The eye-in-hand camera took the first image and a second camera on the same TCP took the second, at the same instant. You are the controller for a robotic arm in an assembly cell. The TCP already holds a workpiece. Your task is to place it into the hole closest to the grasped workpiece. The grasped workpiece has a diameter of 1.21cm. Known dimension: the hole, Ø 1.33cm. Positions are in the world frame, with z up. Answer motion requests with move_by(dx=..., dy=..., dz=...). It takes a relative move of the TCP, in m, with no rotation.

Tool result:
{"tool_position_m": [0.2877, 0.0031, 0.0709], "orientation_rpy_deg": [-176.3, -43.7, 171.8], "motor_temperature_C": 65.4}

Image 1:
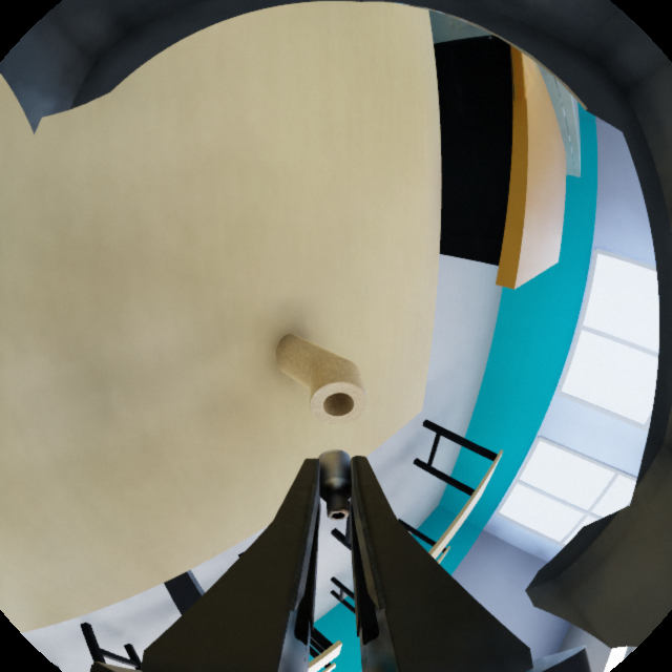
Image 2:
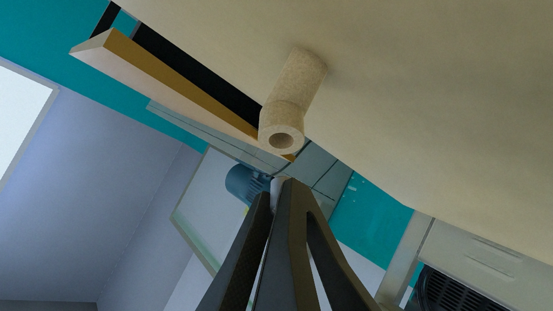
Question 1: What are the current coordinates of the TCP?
[0.2877, 0.0031, 0.0709]
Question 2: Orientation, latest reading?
[-176.3, -43.7, 171.8]
